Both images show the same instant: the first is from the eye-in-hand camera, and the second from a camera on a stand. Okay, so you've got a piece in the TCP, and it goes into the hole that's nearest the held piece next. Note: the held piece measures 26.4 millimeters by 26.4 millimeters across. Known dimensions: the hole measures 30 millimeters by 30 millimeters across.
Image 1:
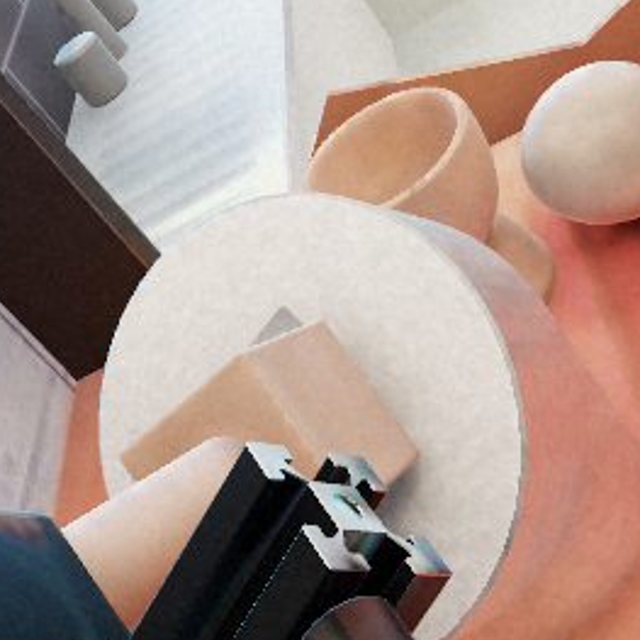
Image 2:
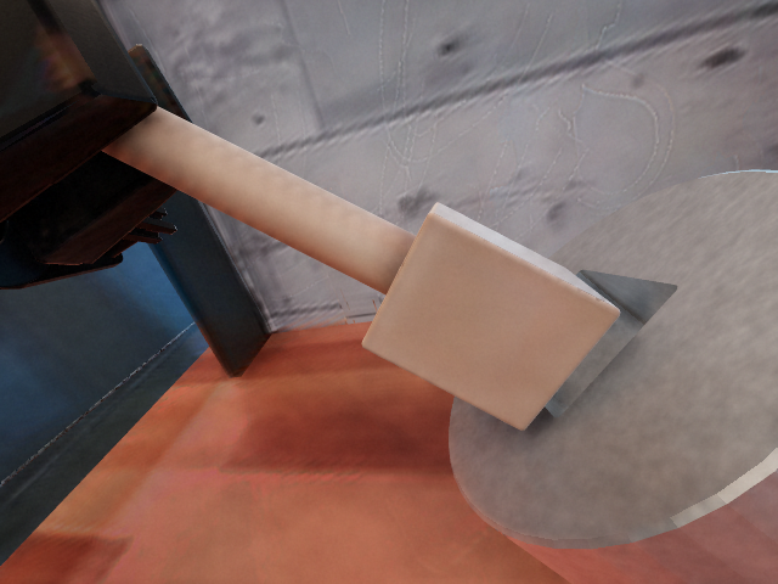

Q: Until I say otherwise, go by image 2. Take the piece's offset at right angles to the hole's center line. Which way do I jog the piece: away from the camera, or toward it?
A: away
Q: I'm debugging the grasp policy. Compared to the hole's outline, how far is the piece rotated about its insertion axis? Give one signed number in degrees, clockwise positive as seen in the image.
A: 13°
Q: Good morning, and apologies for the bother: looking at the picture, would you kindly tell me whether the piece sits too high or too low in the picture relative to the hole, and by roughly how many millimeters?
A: Too low, by 5 mm
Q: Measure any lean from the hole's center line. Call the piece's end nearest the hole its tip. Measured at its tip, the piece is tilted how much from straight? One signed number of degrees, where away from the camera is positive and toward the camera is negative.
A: -3°
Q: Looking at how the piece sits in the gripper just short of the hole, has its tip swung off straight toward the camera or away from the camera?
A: Its tip has swung 3° toward the camera.
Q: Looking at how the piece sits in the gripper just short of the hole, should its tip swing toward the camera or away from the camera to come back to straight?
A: Its tip should swing 3° away from the camera.
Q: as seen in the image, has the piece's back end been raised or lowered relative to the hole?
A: it's been lowered.
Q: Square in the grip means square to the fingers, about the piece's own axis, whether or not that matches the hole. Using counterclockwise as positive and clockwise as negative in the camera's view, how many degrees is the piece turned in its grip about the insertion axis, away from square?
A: -18°
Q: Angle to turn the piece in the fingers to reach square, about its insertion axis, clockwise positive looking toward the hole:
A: -18°
